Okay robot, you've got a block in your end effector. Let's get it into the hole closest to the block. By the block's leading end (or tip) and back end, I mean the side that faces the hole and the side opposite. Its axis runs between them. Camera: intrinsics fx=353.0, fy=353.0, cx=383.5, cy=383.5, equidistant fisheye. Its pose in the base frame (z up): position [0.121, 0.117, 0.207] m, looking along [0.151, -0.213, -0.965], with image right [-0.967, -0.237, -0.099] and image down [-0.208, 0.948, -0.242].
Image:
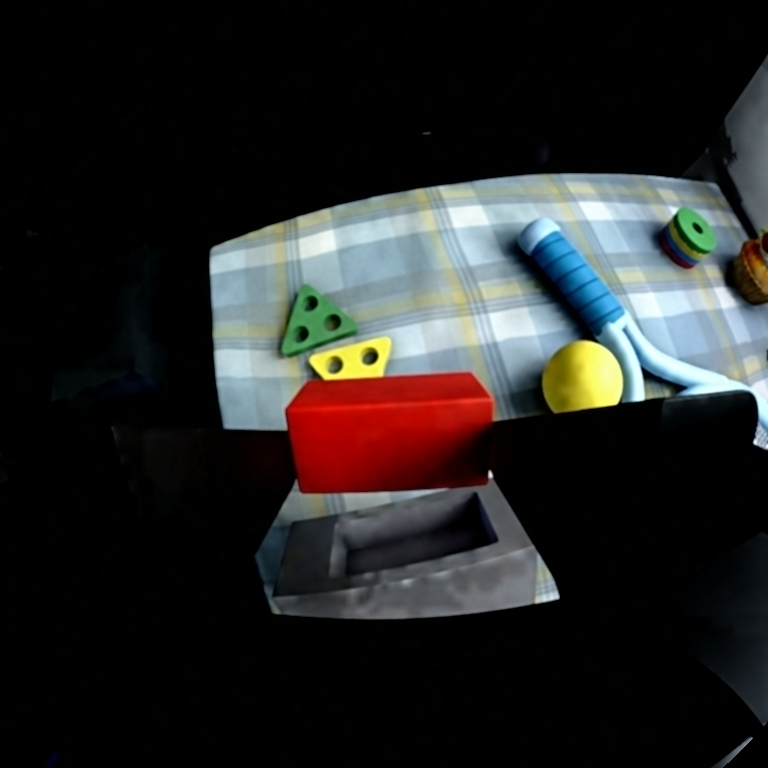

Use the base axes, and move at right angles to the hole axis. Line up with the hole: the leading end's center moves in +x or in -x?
+x
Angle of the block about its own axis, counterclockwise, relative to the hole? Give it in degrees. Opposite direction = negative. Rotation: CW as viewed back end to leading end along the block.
-3
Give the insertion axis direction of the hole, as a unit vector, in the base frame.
[-0.38, 0.76, -0.53]
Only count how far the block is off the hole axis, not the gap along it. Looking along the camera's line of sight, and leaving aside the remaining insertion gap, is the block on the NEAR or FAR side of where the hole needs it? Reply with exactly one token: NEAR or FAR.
NEAR
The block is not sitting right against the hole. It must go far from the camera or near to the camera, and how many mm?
Far from the camera, by 4.2 mm.
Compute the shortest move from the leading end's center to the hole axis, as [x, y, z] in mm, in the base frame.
[2.2, -1.3, -3.4]
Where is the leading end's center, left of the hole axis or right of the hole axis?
Right
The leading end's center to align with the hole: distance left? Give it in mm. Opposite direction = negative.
+1.0
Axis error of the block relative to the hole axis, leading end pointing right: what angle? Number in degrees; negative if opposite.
-10
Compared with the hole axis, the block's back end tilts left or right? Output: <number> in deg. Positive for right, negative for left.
+10
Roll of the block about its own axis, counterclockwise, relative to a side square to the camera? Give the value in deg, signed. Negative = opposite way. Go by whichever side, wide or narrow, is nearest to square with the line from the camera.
-1
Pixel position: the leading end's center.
[393, 469]
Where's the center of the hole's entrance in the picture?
[409, 534]
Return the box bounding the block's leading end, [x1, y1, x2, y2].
[299, 445, 489, 495]
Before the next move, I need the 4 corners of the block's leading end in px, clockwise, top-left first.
[316, 453], [471, 445], [489, 486], [299, 495]
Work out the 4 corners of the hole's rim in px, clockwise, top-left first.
[335, 523], [476, 491], [499, 541], [328, 578]
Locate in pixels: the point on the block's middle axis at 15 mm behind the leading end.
[391, 429]
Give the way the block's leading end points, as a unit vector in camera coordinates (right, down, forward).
[0.06, 0.95, 0.29]
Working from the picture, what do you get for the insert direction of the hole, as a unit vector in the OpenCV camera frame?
[0.24, 0.92, 0.30]
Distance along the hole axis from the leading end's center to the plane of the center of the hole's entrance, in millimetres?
34.1 mm
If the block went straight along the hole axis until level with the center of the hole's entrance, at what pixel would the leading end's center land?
[413, 540]
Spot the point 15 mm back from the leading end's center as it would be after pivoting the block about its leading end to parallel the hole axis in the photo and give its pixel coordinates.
[382, 431]
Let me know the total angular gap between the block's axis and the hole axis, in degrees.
10
